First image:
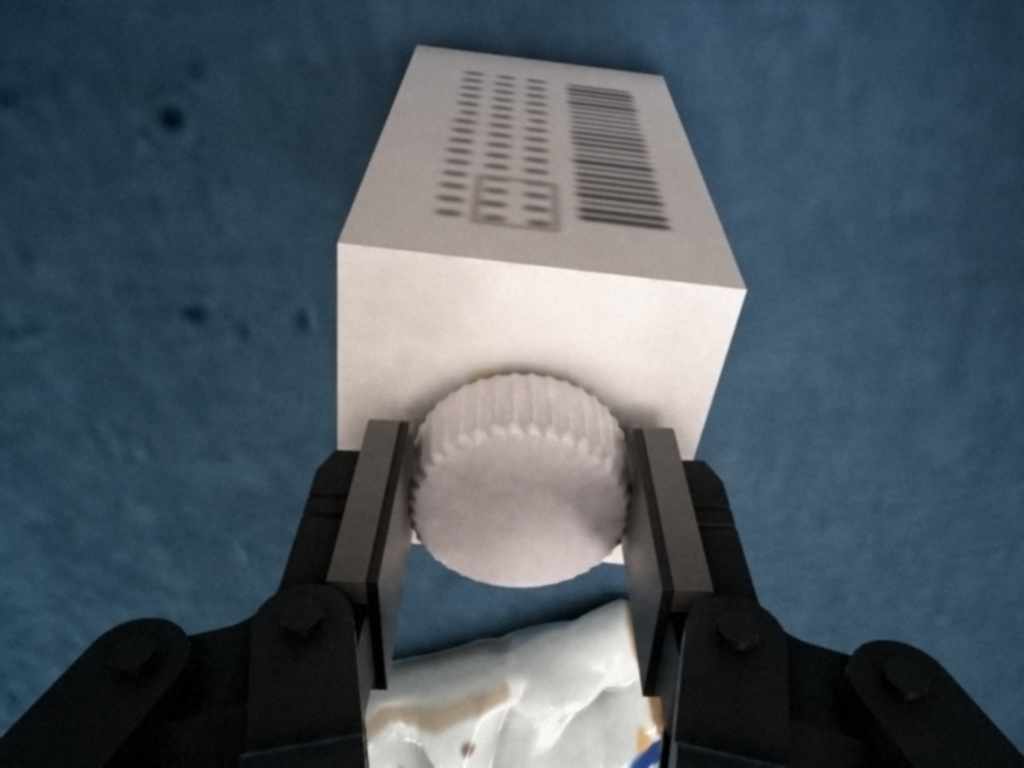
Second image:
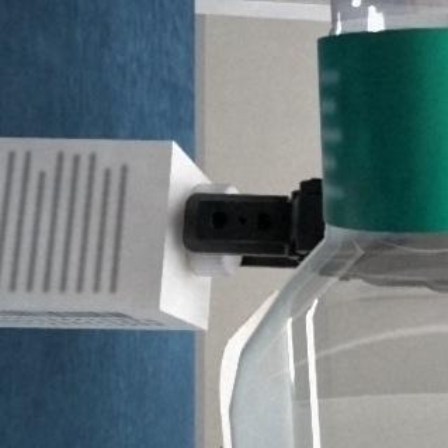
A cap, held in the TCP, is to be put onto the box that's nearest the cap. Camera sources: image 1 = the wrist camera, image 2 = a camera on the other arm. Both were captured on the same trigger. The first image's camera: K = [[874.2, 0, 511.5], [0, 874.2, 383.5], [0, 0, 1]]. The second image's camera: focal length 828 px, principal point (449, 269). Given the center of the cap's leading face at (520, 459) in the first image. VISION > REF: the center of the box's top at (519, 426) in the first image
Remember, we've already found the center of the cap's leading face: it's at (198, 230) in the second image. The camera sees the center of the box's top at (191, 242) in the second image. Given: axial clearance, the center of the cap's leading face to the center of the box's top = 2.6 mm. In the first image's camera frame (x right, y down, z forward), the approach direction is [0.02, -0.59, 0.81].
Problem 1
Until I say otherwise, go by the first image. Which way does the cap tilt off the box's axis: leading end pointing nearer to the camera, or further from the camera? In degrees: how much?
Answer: 0°
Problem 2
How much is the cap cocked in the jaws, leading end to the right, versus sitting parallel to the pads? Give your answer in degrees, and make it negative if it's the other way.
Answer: 0
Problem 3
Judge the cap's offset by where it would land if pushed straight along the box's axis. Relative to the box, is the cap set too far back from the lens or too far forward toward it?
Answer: Too far back from the lens, 5.1 mm.
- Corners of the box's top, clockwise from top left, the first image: (336, 241), (748, 288), (659, 568), (336, 536)
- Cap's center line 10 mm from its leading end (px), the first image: (520, 499)
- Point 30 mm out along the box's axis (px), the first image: (516, 557)
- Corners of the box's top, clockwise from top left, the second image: (173, 140), (217, 189), (207, 331), (159, 310)
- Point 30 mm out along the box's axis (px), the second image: (268, 244)
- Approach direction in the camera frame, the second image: [-1.00, -0.02, -0.01]
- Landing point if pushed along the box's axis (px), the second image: (192, 229)
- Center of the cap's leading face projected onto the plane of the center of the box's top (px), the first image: (520, 449)
